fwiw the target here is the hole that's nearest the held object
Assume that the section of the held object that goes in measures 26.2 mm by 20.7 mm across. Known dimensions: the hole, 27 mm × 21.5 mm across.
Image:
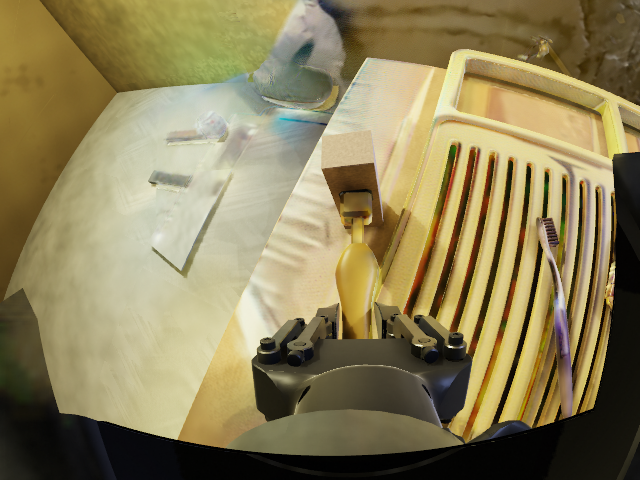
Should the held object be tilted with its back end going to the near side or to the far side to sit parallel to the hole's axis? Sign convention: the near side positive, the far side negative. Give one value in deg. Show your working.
Leading end at (356, 196)
50 mm back along its center line: (358, 250)
If it were straight, that would be at (357, 251)
The difference has a component of 1.0 px to the near side
At about 0.48 px/mm, that's 1.0 / 0.48 = 2.1 mm
Its back end leans asin(2.1 / 50) = 2° that way, so its leading end points to the far side
Answer: -2
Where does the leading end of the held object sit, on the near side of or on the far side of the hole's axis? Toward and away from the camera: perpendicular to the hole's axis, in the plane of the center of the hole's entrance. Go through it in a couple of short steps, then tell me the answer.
Leading end at (356, 196), hole at (356, 196)
Gap along the axis ≈ 5.5 mm
Pushed straight in, it lands at (355, 191)
Its miss has a component of 5.4 px to the near side
Scale that way ≈ 0.61 px/mm
Offset = 5.4 / 0.61 = 8.9 mm
Answer: Near side
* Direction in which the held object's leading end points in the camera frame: [0.02, -0.90, 0.45]
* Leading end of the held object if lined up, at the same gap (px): (356, 202)
